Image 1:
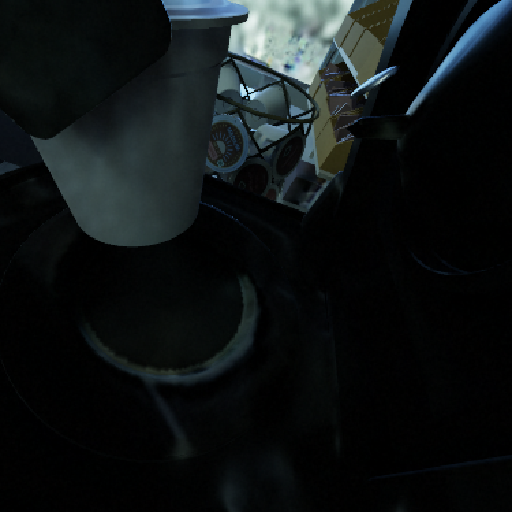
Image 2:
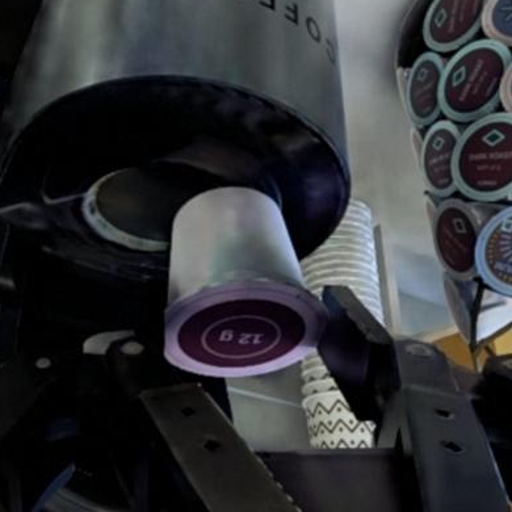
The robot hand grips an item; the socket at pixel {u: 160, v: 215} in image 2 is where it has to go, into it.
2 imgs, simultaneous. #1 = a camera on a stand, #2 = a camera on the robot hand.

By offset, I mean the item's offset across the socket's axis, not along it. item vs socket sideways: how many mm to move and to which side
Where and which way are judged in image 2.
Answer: 23.5 mm, left
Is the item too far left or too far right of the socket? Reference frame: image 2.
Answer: right
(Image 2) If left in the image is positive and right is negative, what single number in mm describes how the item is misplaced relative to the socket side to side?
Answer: -23.5 mm
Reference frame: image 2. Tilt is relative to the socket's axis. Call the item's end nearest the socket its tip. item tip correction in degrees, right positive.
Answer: 6
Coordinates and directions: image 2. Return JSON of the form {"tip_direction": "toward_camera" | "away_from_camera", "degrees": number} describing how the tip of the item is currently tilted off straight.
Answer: {"tip_direction": "away_from_camera", "degrees": 11}
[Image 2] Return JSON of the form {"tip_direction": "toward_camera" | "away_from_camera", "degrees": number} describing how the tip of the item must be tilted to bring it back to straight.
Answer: {"tip_direction": "toward_camera", "degrees": 11}
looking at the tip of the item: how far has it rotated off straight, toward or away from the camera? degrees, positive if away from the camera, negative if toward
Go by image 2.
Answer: +11°
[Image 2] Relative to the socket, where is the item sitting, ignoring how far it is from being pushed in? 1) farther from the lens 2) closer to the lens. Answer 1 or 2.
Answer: 2
